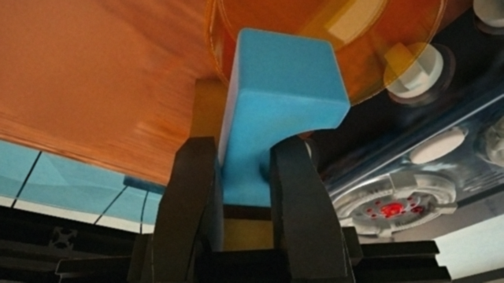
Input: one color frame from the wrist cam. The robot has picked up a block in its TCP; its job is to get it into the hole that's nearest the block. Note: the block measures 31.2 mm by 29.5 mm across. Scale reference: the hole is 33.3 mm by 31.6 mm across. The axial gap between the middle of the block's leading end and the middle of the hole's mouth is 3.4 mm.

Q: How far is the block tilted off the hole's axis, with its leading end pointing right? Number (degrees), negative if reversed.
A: 1

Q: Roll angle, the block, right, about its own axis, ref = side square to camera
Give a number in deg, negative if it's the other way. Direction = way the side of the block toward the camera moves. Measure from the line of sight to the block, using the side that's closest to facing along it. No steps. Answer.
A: 18

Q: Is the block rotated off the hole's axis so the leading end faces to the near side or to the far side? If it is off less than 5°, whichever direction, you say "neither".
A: neither

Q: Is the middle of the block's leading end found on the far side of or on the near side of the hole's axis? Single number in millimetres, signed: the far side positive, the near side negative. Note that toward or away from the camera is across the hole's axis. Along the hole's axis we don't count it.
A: 3.5

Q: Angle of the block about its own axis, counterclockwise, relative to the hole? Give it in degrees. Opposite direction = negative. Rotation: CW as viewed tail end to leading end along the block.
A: -1
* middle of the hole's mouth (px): (246, 186)
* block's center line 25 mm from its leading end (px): (263, 143)
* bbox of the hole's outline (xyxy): [208, 155, 285, 221]
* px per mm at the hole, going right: 2.2
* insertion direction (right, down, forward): [-0.21, 0.61, 0.76]
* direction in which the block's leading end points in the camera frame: [-0.19, 0.61, 0.77]
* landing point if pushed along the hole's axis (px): (249, 180)
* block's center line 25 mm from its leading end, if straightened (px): (264, 143)
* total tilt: 1°
